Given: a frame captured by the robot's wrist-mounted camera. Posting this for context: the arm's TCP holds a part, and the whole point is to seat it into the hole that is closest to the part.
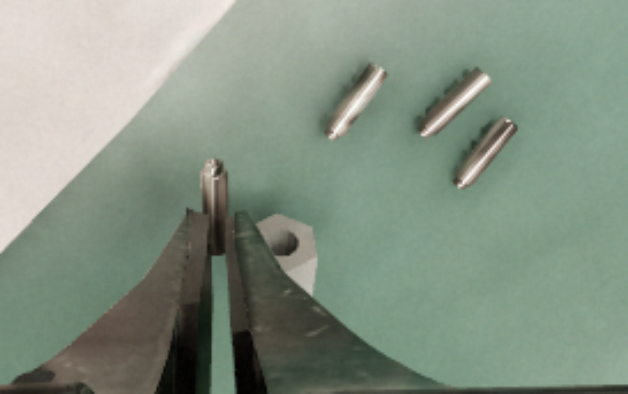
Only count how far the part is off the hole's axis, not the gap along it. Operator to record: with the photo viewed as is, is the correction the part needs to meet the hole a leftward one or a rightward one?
Rightward

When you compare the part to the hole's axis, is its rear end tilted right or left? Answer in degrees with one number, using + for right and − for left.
-2

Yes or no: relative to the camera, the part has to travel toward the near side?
No

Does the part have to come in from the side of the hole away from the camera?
No

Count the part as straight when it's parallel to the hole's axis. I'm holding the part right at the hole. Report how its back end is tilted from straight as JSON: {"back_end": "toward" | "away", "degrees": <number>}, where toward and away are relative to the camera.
{"back_end": "away", "degrees": 14}

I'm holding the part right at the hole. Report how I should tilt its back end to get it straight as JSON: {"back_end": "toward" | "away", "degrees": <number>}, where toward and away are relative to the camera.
{"back_end": "toward", "degrees": 14}

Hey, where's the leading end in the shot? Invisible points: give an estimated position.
(216, 248)

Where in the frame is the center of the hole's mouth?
(280, 242)

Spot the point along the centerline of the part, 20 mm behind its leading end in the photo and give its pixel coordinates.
(214, 166)

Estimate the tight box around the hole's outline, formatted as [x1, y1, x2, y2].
[262, 228, 298, 256]

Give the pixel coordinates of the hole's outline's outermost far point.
(280, 228)

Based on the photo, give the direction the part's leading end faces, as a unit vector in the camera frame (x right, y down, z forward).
[0.02, 0.86, 0.50]

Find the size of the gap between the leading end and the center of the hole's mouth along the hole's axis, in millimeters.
10.6 mm

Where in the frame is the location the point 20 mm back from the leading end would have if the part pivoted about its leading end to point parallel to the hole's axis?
(216, 181)
